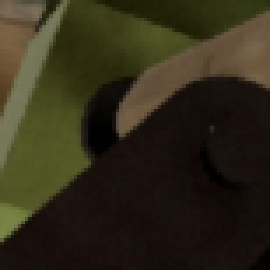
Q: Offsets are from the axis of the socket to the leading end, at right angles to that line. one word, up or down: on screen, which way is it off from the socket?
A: up
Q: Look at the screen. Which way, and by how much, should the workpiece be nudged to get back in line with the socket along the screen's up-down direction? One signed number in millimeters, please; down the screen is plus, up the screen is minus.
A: +2 mm
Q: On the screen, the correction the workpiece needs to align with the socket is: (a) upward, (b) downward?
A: (b) downward
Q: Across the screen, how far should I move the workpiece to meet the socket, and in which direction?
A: 1 mm to the left
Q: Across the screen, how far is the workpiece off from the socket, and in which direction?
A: 1 mm to the right
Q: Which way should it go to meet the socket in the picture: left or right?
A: Left
